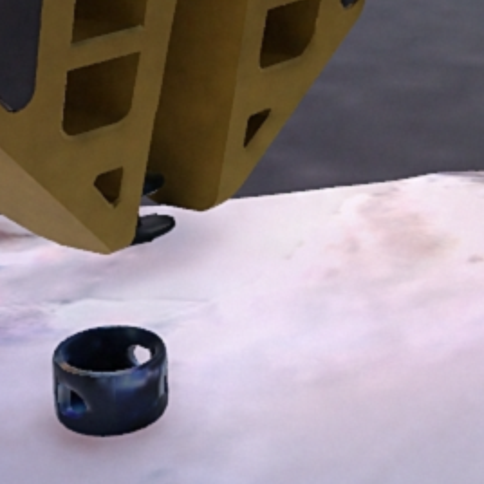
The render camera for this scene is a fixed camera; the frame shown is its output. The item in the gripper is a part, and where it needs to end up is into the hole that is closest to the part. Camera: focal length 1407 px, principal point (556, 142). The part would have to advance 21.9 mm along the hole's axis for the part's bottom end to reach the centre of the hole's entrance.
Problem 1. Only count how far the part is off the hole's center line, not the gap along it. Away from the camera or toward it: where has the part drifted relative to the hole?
Toward it
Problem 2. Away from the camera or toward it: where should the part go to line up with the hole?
Away from it
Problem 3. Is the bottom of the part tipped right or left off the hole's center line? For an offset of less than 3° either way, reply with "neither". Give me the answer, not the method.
Right
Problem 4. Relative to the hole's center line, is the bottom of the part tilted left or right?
Right
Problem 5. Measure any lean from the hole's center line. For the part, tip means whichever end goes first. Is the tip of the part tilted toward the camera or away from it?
toward
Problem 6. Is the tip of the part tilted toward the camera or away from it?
toward
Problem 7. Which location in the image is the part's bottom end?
(128, 236)
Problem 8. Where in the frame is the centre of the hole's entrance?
(109, 349)
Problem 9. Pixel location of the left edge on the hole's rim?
(62, 353)
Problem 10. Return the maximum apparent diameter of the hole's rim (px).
94
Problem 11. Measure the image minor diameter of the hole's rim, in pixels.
43
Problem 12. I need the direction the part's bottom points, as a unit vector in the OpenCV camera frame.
[0.16, 0.96, 0.22]
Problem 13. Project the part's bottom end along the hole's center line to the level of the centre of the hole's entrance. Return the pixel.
(133, 375)
